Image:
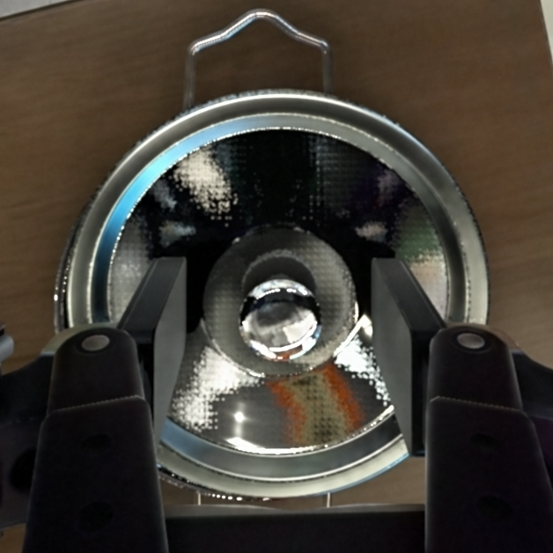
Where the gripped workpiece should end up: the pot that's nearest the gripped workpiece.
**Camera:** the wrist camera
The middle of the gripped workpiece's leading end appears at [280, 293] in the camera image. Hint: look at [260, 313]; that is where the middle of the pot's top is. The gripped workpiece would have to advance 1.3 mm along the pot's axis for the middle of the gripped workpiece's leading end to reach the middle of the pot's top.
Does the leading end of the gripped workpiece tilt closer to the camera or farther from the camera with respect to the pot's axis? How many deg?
Farther, 1.0°

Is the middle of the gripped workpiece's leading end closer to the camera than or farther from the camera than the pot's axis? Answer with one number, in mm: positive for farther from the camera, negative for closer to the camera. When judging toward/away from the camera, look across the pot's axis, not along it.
-5

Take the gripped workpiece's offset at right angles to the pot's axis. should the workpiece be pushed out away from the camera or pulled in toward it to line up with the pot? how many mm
pushed out away from the camera, 5 mm

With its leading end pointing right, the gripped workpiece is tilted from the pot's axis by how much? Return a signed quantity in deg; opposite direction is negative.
0.7

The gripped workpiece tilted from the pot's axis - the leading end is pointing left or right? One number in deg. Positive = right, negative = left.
0.7
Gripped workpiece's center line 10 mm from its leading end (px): [280, 316]
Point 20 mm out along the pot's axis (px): [260, 366]
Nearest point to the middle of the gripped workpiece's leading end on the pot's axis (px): [260, 316]
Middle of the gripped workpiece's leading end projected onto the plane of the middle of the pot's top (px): [280, 291]
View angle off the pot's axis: 30.1°
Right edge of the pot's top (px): [465, 306]
